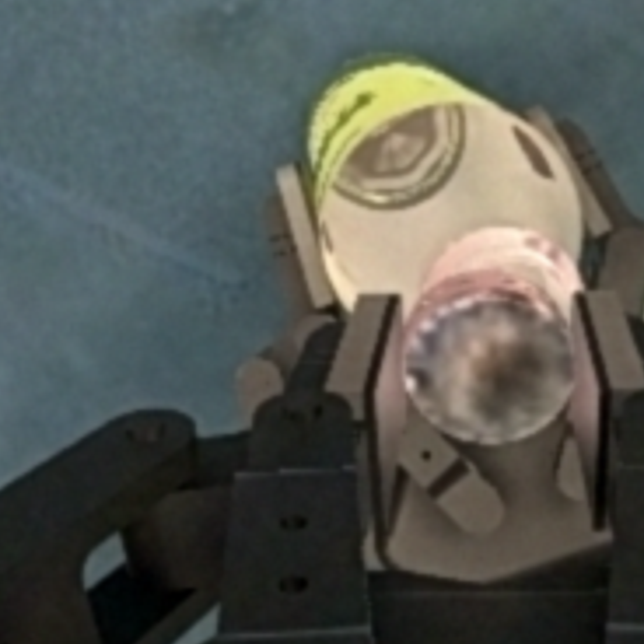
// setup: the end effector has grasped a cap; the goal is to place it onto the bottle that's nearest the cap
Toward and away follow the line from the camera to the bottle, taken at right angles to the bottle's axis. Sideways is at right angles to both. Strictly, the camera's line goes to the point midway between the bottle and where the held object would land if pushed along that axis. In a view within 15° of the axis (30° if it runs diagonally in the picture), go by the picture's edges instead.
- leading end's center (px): [486, 348]
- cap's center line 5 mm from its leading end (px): [486, 361]
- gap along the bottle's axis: 12.7 mm
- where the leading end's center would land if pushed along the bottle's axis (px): [476, 324]
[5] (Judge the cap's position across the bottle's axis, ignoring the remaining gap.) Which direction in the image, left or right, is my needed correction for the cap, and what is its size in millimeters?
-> Right, 5.9 mm
